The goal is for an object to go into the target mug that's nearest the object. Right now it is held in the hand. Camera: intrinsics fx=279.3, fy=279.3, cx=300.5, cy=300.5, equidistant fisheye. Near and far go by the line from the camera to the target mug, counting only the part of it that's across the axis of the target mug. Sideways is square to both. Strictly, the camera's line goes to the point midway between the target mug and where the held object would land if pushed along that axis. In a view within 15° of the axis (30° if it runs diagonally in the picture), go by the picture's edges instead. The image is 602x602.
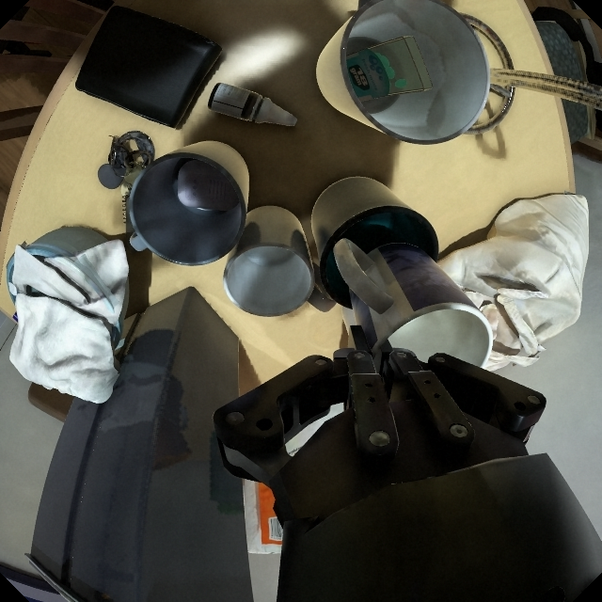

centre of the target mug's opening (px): (383, 266)
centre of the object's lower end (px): (394, 285)
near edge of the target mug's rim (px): (357, 222)
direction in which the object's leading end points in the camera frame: [0.03, -0.51, 0.86]
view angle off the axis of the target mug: 40.1°
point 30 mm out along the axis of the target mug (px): (395, 289)
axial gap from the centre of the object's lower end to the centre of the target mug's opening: 10 mm
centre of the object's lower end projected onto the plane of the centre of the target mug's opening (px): (390, 278)
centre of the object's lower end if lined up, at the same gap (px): (387, 273)
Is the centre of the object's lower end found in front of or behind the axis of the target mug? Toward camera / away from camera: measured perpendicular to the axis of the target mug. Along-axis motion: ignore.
behind
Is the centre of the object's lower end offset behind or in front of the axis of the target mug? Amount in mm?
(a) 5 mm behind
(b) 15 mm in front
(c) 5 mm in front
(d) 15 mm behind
d
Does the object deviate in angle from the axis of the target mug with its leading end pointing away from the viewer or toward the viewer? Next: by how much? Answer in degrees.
away, 13.0°
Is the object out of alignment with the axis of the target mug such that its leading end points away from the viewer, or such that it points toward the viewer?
away
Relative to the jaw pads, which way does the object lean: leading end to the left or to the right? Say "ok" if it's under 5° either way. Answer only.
ok
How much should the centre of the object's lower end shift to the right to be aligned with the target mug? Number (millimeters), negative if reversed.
0
